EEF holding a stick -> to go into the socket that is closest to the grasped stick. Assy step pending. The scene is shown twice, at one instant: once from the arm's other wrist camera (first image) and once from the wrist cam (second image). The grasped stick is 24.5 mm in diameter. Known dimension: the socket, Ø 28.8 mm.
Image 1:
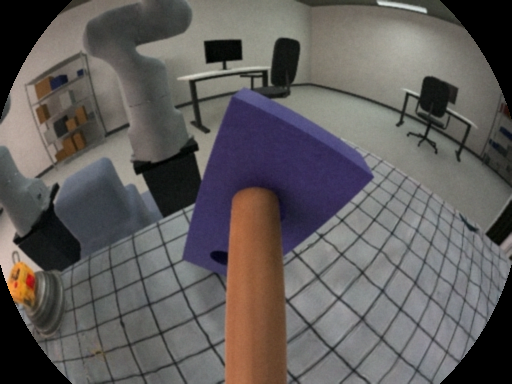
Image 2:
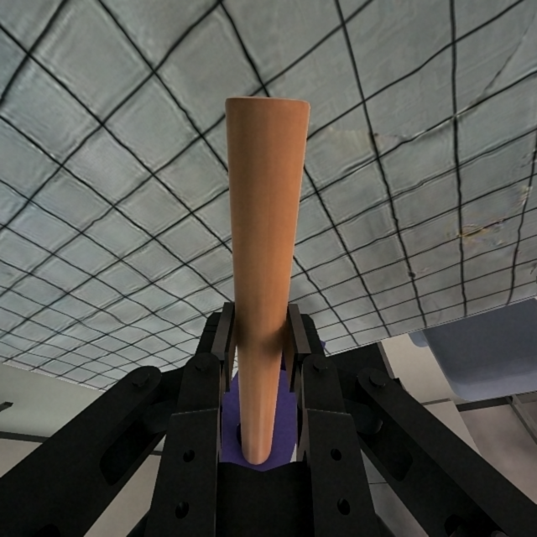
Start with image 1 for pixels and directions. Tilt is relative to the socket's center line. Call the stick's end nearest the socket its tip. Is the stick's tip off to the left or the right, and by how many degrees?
The left, 10°
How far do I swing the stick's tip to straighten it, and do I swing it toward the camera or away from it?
11°, away from the camera
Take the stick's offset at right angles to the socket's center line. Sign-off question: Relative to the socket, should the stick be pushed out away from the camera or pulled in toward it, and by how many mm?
Out away from the camera, 10.7 mm
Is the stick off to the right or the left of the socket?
It's off to the left.
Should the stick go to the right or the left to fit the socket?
It should go to the right.
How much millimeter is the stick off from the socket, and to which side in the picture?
4.9 mm to the left
